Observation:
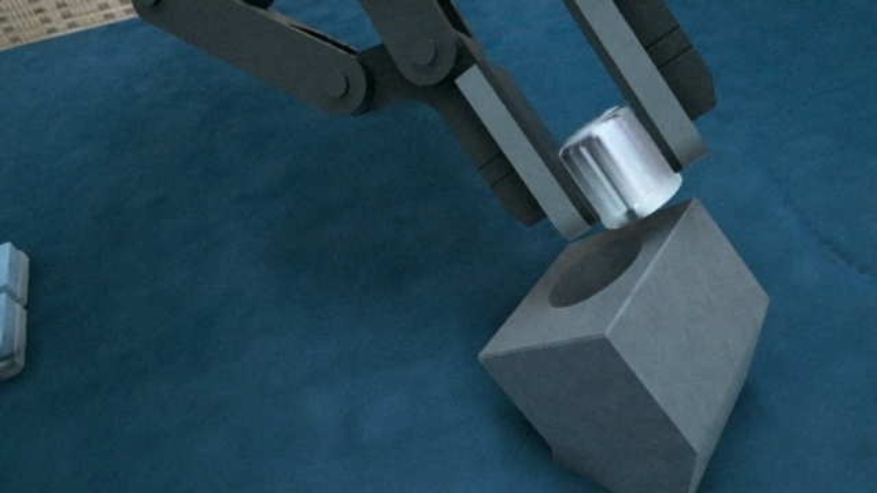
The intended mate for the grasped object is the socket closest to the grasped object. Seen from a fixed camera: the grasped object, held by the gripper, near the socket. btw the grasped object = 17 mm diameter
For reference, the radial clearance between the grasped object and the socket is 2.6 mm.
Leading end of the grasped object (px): (641, 201)
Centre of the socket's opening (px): (593, 271)
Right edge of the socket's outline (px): (640, 238)
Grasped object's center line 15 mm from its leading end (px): (598, 140)
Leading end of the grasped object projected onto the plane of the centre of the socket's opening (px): (658, 223)
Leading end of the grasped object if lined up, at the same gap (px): (577, 249)
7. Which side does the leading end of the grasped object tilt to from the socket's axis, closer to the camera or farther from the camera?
Farther
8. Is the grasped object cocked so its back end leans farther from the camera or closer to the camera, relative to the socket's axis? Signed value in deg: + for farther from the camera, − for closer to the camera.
-2
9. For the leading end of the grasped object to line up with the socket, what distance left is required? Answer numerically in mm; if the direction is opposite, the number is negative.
16
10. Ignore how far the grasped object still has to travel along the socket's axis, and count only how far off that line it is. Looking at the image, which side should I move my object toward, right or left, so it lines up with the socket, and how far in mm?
Left, 16 mm
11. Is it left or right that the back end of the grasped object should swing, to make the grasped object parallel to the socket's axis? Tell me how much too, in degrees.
Left, 1 degree
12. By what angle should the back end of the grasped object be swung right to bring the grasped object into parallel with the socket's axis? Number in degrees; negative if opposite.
-1
